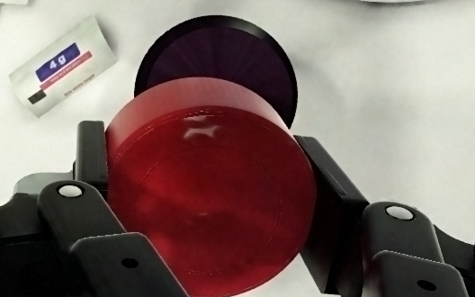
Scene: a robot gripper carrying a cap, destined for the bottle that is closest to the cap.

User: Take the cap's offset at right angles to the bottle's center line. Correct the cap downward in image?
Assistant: No

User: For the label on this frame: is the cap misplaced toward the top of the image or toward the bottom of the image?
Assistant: Bottom

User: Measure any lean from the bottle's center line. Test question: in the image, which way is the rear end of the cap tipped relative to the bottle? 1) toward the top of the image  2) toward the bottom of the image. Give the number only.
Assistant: 2

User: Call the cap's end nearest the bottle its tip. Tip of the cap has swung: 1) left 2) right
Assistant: 1

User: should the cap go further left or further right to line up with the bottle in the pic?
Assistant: further right

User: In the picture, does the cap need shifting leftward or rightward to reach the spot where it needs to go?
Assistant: It needs shifting rightward.

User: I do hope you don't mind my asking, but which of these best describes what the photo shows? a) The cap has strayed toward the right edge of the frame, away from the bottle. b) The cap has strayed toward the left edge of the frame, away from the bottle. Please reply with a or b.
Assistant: b
